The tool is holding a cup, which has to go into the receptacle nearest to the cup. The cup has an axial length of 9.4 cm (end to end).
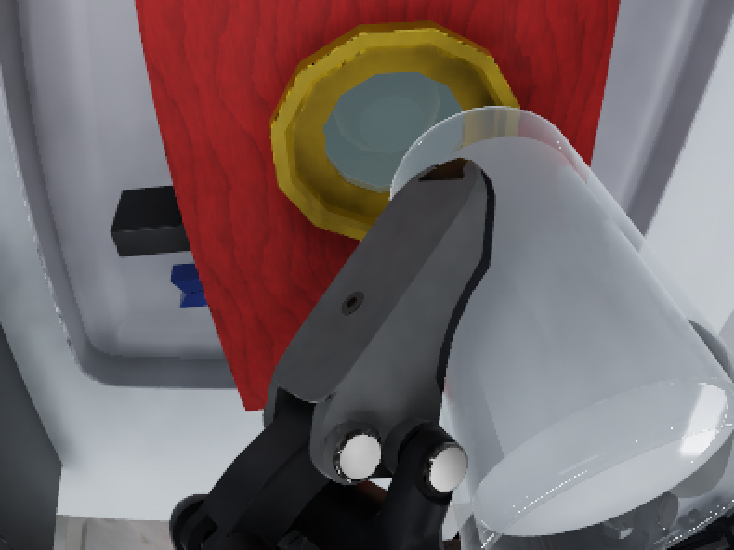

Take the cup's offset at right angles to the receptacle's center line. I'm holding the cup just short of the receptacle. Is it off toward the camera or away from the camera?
It's off away from the camera.
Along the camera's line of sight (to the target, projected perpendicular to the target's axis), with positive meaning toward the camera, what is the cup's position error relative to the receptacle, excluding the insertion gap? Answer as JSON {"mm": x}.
{"mm": -16.4}
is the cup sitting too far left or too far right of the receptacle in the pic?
too far right
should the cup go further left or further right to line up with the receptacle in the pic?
further left
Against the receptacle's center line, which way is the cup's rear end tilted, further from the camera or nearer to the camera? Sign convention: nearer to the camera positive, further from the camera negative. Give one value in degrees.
1
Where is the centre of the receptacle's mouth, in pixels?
(398, 146)
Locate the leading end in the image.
(482, 185)
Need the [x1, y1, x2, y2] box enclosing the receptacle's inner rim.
[287, 45, 503, 231]
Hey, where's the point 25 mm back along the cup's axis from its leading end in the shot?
(511, 248)
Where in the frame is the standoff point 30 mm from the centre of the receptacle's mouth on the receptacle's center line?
(421, 224)
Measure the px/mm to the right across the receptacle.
4.0
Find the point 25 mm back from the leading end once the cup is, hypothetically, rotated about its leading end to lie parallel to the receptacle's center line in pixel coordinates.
(511, 250)
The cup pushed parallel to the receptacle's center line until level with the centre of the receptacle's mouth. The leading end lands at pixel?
(476, 172)
